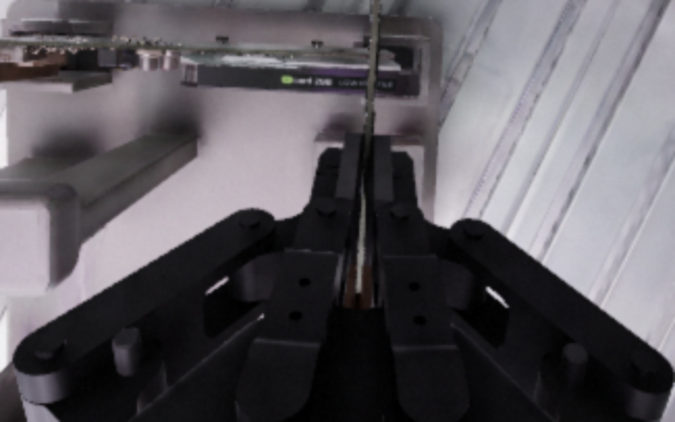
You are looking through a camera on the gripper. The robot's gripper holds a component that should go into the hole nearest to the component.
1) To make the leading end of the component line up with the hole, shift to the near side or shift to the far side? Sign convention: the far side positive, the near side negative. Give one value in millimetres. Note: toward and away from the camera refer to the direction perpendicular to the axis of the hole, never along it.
6.0
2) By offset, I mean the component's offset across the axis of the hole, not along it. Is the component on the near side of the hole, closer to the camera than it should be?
Yes
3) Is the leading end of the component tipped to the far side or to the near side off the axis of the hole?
far side
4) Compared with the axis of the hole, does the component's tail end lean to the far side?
no
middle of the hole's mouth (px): [357, 294]
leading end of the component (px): [360, 256]
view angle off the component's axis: 34°
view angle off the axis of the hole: 50°
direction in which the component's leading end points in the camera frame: [-0.09, 0.77, 0.63]
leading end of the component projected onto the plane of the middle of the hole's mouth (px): [357, 305]
